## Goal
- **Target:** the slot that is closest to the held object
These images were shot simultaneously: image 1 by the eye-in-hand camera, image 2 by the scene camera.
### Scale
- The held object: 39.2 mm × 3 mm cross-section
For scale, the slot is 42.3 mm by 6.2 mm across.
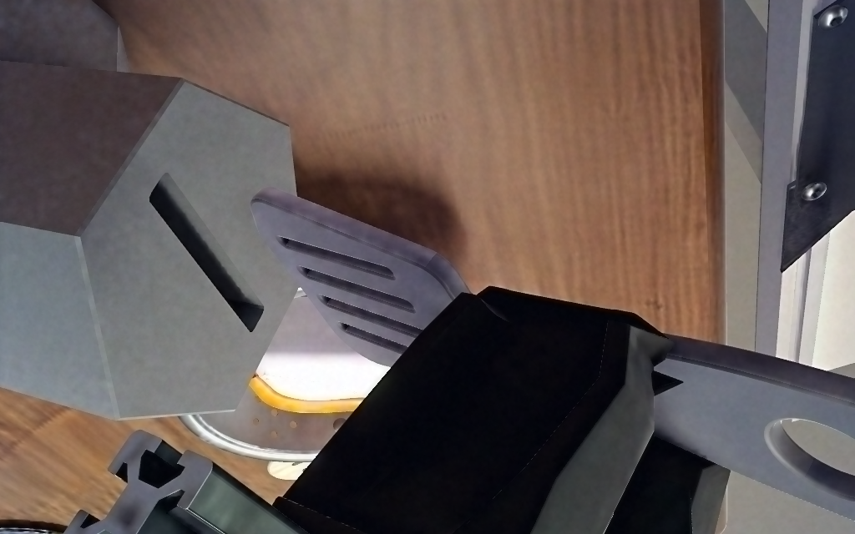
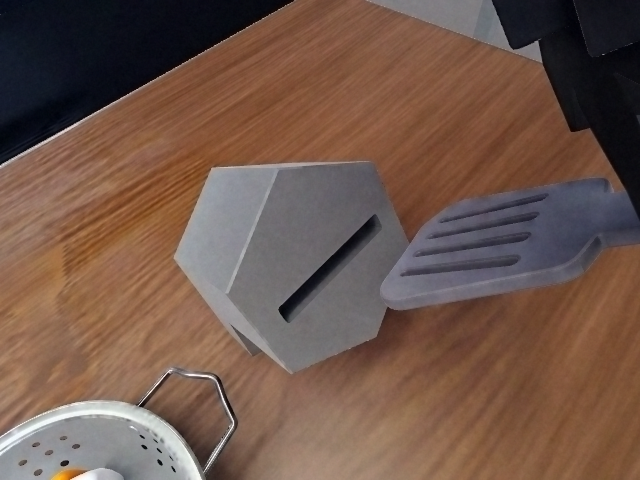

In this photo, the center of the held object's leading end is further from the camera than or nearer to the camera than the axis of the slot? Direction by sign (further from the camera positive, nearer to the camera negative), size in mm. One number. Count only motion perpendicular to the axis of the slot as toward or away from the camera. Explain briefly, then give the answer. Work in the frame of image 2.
Image 2: leading end at [406, 253], slot at [334, 265]
Image 1: leading end at [294, 271], slot at [212, 259]
Let g be the gap along the axis, d the offset away from image 2's camera, and s the offset downward in image 2
s ≈ -8.3 mm
In image 2 it looks 15.8 mm out along the axis: 0.65 g + 0.76 d + 0.04 s = 15.8
In image 1 it looks 13.2 mm out along the axis: 0.8 g - 0.08 d + 0.59 s = 13.2
Solving: g = 22.8 mm, d = 1.7 mm
Final answer: +1.7
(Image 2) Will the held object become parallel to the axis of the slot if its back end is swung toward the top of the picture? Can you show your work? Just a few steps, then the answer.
Leading end at [406, 253]
30 mm back along its center line: [535, 231]
If it were straight, that would be at [534, 282]
The difference has a component of 49.7 px toward the top of the picture
At about 5.48 px/mm, that's 49.7 / 5.48 = 9.1 mm
Its back end leans asin(9.1 / 30) = 18° that way, so its leading end points toward the bottom of the picture
Final answer: No
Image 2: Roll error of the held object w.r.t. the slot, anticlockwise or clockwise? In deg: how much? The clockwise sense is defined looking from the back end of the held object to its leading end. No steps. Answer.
4° clockwise
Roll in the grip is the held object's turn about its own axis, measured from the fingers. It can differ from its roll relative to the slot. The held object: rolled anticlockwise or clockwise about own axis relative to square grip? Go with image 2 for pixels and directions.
Clockwise
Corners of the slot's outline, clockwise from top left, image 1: [166, 169], [265, 308], [251, 334], [147, 198]
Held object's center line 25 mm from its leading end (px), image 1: [403, 307]
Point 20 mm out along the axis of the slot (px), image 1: [306, 277]
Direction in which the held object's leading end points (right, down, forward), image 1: [-0.72, -0.20, 0.66]
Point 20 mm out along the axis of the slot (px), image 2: [384, 282]
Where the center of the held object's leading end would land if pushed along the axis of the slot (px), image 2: [346, 239]
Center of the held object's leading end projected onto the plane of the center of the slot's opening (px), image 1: [183, 250]
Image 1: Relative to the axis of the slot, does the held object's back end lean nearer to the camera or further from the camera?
Nearer
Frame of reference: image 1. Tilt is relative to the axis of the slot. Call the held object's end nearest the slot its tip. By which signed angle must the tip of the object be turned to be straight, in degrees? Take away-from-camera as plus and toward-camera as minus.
-17°
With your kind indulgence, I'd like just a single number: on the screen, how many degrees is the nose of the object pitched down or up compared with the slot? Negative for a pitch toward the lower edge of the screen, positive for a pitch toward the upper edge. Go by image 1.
+5°
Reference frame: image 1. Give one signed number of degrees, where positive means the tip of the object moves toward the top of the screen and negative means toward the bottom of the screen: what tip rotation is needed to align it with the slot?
-5
